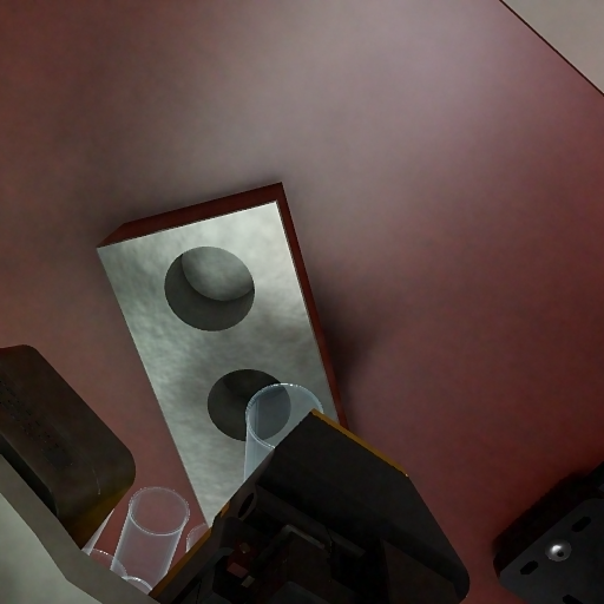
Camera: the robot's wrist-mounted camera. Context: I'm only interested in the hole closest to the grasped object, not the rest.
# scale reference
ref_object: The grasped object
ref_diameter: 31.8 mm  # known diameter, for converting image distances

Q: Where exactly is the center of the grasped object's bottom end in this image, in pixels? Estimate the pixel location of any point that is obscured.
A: (284, 416)
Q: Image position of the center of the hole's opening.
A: (249, 406)
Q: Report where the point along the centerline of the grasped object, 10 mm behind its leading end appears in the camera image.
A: (283, 430)
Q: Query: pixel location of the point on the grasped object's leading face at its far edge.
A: (280, 449)
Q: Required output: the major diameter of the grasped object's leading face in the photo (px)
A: 78 px
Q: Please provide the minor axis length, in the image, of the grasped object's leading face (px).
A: 67 px
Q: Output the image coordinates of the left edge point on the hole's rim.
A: (207, 401)
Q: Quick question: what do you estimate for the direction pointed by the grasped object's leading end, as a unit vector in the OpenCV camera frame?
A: [0.01, -0.37, 0.93]
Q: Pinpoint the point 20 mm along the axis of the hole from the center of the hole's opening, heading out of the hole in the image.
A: (244, 434)
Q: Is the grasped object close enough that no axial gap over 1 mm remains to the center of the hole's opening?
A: No
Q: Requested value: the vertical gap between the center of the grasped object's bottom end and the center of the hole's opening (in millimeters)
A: 3 mm
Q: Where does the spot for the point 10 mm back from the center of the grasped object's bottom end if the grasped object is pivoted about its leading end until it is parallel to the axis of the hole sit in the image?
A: (283, 430)
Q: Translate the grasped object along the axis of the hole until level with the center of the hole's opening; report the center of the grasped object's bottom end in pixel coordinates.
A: (284, 413)
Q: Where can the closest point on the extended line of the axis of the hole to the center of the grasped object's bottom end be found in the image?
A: (248, 410)
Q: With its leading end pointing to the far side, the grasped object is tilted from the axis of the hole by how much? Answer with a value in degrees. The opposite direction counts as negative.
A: 0
